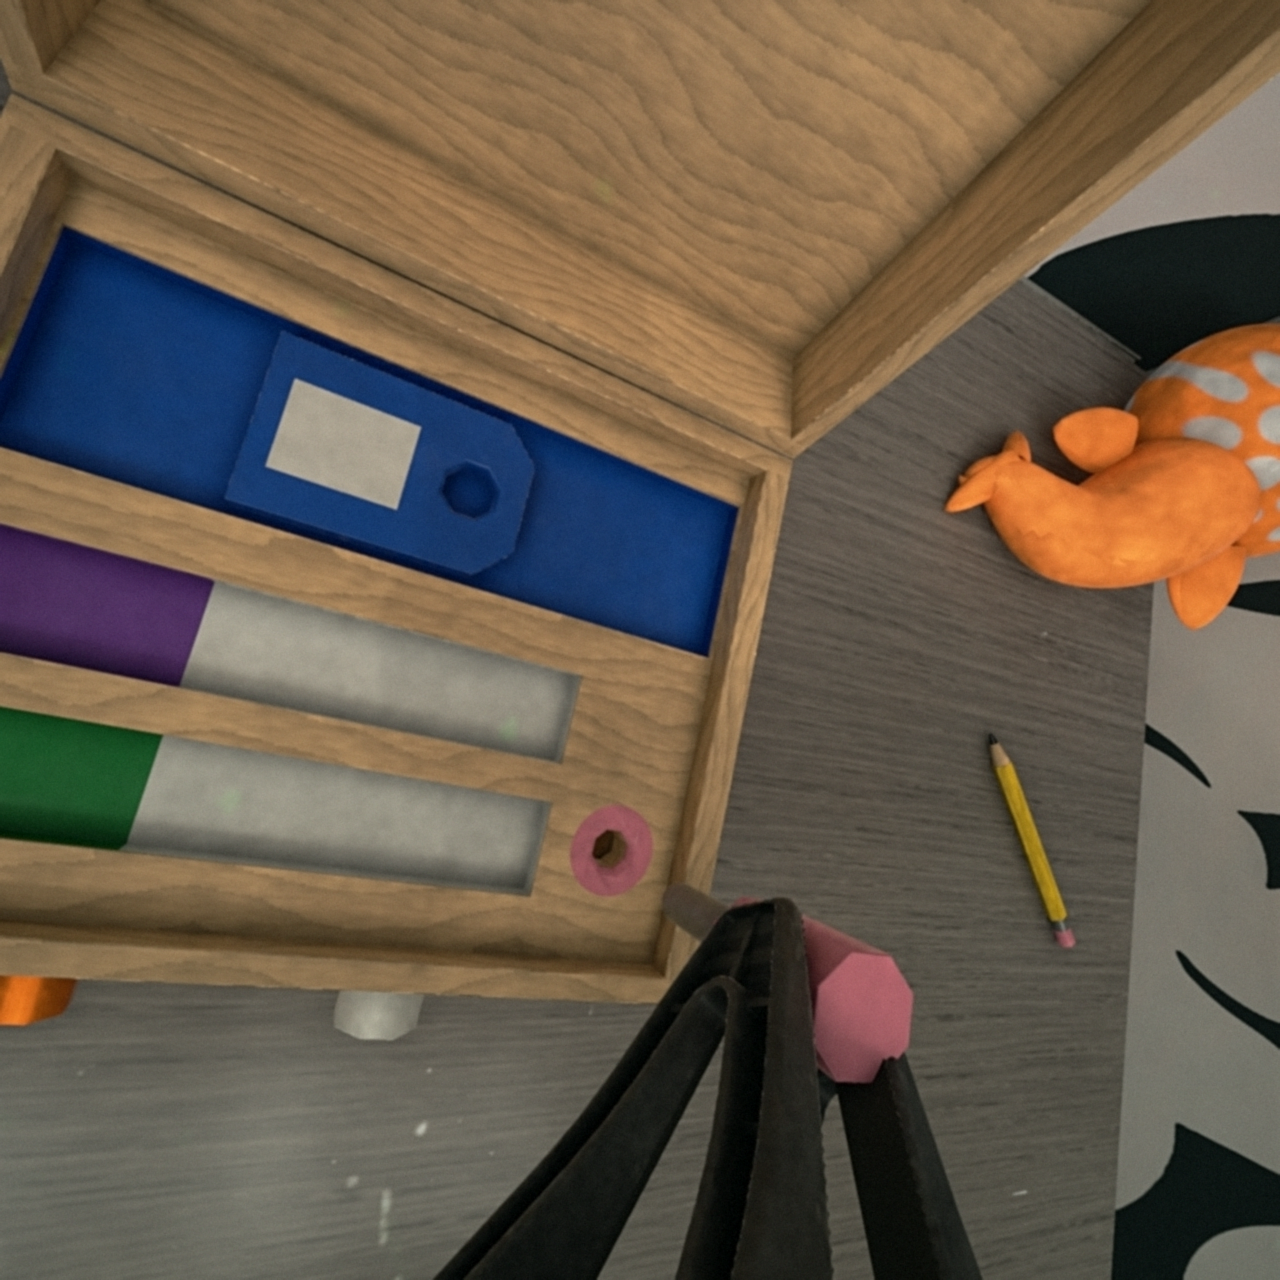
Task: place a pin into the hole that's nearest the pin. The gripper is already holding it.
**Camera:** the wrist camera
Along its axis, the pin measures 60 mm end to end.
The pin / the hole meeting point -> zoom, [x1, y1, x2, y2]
[540, 780, 730, 970]
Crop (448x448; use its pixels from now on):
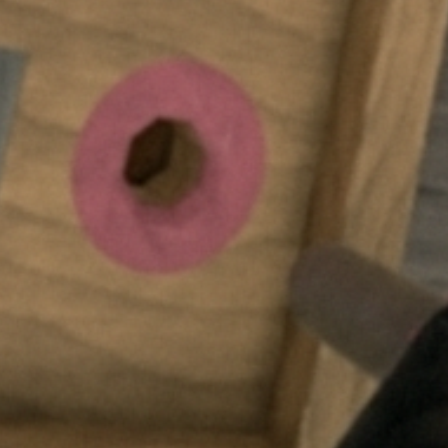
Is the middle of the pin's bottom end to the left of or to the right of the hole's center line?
Right
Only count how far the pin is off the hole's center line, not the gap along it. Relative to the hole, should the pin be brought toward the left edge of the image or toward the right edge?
It should be brought toward the left edge.
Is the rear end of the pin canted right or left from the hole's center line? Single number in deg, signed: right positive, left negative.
-4
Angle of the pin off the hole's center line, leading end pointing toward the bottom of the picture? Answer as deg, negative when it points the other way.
4
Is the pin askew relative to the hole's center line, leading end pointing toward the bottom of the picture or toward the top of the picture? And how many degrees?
Down, 4°
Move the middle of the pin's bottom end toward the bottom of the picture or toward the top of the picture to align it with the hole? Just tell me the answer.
Up
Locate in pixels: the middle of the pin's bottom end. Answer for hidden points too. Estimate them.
(311, 278)
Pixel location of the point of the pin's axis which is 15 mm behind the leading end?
(386, 324)
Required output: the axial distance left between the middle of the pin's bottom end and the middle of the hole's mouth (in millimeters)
26.1 mm
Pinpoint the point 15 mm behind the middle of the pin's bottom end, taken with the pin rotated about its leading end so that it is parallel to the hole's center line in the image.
(398, 336)
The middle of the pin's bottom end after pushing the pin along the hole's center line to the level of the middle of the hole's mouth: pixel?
(196, 201)
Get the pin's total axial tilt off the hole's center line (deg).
6°
